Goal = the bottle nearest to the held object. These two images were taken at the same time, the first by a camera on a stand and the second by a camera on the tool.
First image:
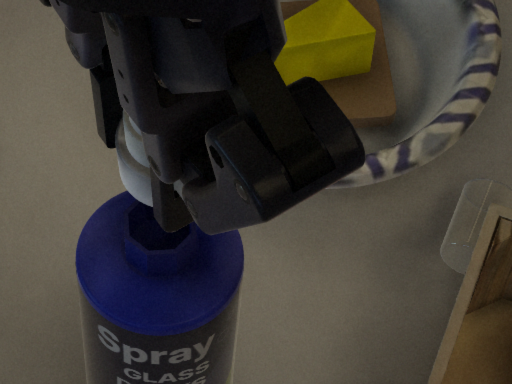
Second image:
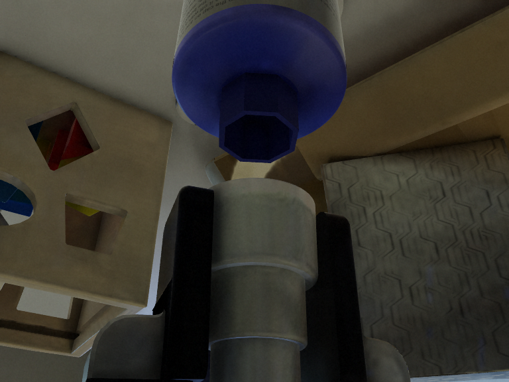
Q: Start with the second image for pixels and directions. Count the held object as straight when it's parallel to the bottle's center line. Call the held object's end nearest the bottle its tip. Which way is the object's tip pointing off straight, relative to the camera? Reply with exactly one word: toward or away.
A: toward
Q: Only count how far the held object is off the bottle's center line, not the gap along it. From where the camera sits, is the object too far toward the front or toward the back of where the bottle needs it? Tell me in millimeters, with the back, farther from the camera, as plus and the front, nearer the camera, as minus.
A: -5.1 mm
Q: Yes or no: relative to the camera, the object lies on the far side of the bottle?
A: No
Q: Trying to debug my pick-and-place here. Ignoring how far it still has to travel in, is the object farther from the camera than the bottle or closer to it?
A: Closer
